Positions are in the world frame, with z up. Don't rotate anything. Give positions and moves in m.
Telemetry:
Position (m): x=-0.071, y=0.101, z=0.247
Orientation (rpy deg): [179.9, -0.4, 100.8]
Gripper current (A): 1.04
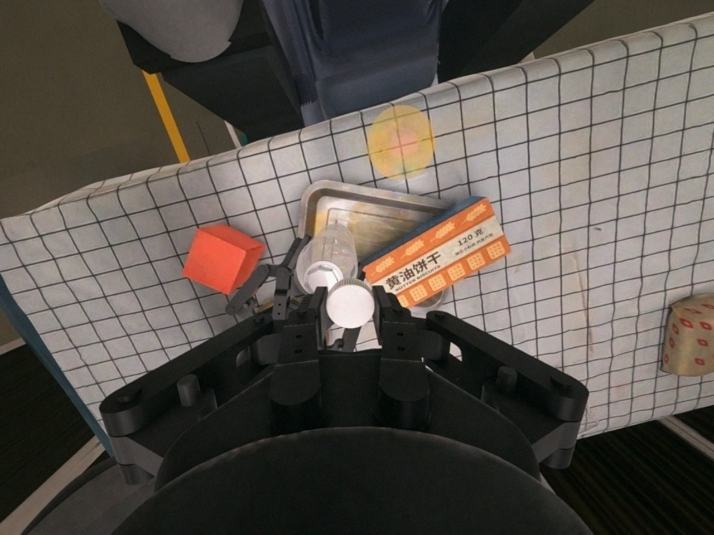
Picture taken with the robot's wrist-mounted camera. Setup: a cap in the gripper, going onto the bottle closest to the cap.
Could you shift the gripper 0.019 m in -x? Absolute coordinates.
x=-0.090, y=0.101, z=0.247
